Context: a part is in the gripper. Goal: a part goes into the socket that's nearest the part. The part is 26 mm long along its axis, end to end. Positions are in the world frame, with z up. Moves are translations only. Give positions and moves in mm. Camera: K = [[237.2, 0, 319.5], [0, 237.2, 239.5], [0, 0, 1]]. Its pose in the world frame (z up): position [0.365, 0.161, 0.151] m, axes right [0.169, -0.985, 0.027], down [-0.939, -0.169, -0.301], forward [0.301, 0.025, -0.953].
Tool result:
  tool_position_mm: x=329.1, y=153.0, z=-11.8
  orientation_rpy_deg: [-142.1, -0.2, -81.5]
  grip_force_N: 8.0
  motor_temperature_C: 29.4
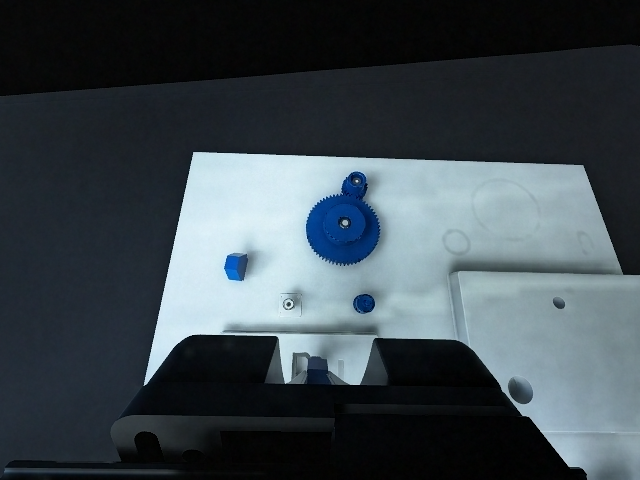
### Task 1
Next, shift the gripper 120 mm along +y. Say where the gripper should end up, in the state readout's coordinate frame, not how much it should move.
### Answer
x=329.1, y=273.0, z=-11.8

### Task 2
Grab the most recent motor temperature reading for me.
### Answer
29.4 C

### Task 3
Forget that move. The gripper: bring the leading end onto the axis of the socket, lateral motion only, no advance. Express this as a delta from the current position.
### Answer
x=-4.2, y=9.2, z=0.0
